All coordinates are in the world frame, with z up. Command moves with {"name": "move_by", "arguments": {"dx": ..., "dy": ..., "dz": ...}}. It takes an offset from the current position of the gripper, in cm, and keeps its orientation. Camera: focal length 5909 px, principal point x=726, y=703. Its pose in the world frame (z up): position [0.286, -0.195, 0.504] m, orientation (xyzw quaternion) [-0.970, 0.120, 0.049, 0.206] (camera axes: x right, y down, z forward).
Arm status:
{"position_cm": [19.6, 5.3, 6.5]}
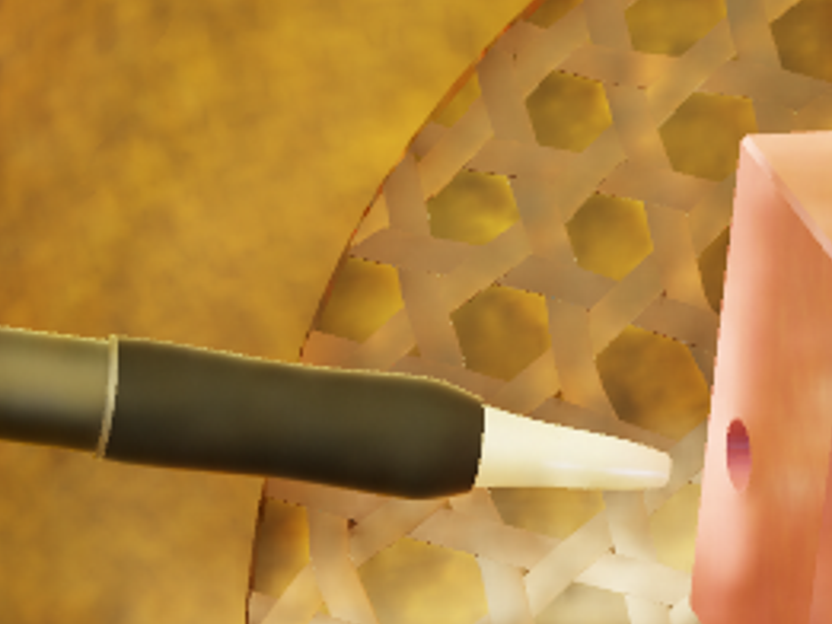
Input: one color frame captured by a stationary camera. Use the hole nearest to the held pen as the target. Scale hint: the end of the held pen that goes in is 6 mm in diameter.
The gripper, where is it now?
[19.6, 5.3, 6.5]

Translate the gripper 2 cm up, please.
{"name": "move_by", "arguments": {"dx": 0.0, "dy": 0.0, "dz": 2.0}}
